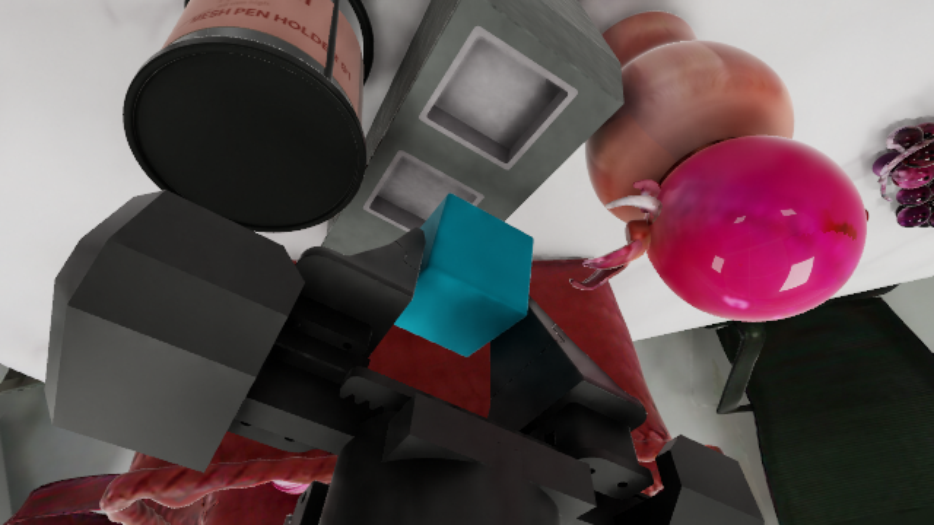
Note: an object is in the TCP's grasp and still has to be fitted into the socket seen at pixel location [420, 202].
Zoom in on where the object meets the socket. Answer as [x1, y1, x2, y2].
[230, 0, 670, 440]
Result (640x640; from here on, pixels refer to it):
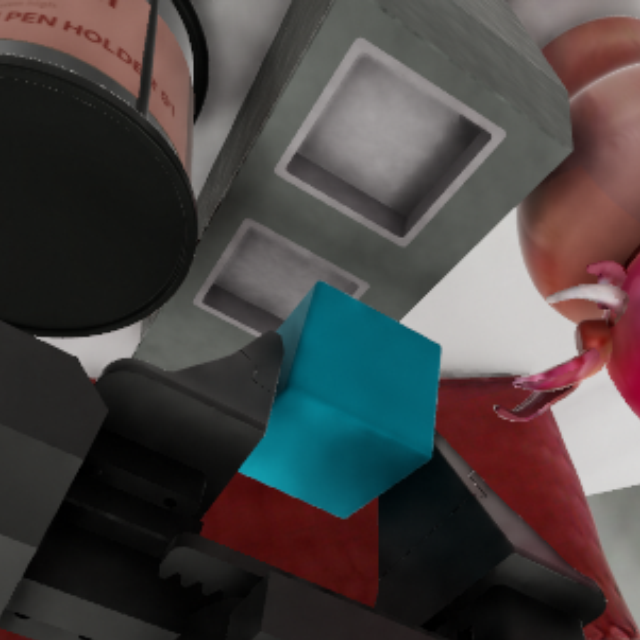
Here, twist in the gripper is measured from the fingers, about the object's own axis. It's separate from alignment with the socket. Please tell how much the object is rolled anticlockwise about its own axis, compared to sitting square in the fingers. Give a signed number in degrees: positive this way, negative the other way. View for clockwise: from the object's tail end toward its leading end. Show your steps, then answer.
Across its leading end, its midline runs from (284,318) to (399,383)
Square in the fingers, that would run from (284,318) to (400,383)
So it's rolled about 0°
=> 0
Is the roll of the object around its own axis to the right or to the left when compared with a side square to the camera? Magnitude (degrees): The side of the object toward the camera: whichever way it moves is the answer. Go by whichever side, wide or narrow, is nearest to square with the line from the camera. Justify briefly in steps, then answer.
Across its leading end, its midline runs from (284,318) to (399,383)
Square to the camera, that would run from (277,334) to (410,368)
So it's rolled about 21° to the right
=> 21° right
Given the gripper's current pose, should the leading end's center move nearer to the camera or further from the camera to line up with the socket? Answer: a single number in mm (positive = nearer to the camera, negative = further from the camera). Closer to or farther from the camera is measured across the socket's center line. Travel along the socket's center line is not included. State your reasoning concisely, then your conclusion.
Leading end at (344,351), socket at (277,294)
Gap along the axis ≈ 38.1 mm
Pushed straight in, it lands at (364,271)
Its miss has a component of 48.9 px nearer to the camera
Scale that way ≈ 2.19 px/mm
Offset = 48.9 / 2.19 = 22.3 mm
=> -22.3
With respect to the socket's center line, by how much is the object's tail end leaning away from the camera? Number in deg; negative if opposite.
0
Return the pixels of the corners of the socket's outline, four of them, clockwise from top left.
(251,221), (360,286), (298,355), (200,301)
